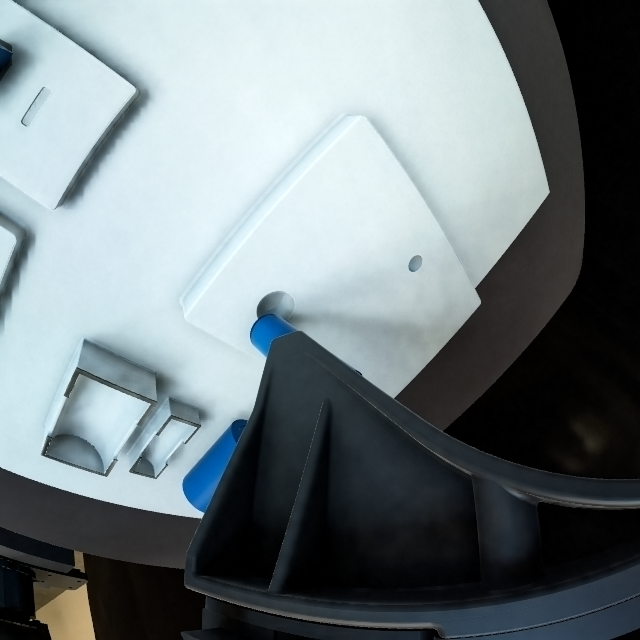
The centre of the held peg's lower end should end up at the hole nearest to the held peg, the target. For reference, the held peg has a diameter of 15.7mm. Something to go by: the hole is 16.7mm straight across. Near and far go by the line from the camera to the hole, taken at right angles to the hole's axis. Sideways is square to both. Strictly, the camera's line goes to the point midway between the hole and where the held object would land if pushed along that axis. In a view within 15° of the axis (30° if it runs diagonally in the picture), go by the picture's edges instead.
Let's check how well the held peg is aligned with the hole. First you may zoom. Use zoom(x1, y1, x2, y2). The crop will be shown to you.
zoom(200, 270, 320, 390)
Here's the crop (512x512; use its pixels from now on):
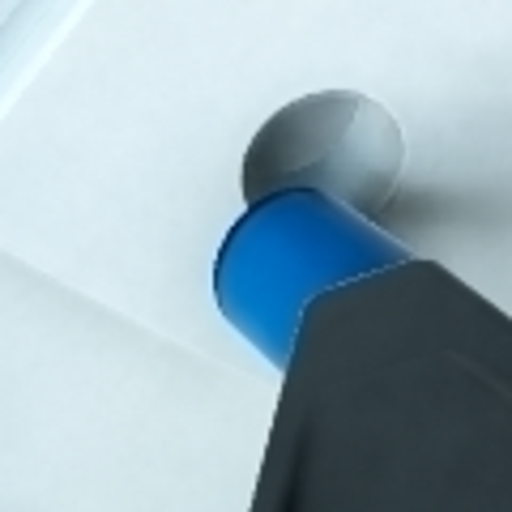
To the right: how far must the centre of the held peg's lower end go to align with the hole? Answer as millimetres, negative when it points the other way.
7.9
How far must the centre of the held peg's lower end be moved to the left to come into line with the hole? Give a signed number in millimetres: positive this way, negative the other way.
-7.9
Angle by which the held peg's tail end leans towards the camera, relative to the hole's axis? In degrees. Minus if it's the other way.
2
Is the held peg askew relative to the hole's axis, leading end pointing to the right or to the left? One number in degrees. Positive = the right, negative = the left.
-14
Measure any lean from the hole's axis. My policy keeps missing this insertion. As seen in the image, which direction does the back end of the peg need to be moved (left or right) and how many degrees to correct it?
Left, 14 degrees
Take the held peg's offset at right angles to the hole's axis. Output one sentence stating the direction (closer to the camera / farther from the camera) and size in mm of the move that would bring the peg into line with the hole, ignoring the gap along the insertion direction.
Move it 1.9 mm closer to the camera.
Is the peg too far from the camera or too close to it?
Too far from the camera, by 1.9 mm.
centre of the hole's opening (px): [324, 167]
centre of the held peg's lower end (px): [285, 263]
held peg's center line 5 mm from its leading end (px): [310, 283]
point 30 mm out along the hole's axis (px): [439, 346]
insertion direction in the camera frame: [-0.42, -0.51, 0.75]
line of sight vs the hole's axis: 35°
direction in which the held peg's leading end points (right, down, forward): [-0.59, -0.35, 0.72]
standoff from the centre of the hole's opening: 7.6 mm
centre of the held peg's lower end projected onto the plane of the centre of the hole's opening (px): [263, 221]
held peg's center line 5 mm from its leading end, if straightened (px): [301, 292]
